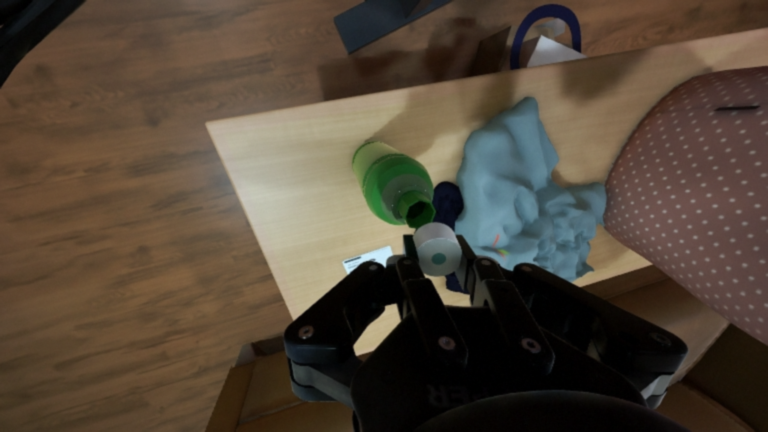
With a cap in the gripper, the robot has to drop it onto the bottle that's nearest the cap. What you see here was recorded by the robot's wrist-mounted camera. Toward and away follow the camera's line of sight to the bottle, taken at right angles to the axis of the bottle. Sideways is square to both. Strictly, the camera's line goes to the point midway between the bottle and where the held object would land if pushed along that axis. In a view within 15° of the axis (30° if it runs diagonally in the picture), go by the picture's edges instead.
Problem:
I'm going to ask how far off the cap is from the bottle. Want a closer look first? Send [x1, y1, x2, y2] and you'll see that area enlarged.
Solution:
[390, 160, 500, 270]
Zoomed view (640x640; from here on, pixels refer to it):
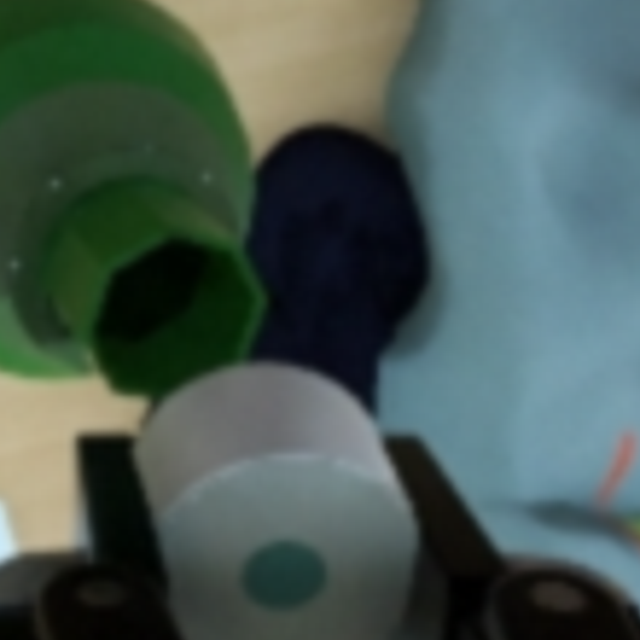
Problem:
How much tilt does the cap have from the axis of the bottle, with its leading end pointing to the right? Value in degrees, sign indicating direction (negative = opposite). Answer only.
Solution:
13
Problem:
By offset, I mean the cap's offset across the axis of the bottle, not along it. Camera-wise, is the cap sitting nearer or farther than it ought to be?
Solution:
farther
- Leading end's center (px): (252, 469)
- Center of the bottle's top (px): (174, 317)
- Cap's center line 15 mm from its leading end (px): (274, 544)
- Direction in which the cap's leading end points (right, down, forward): [0.02, -0.46, 0.89]
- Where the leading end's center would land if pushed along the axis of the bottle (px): (204, 411)
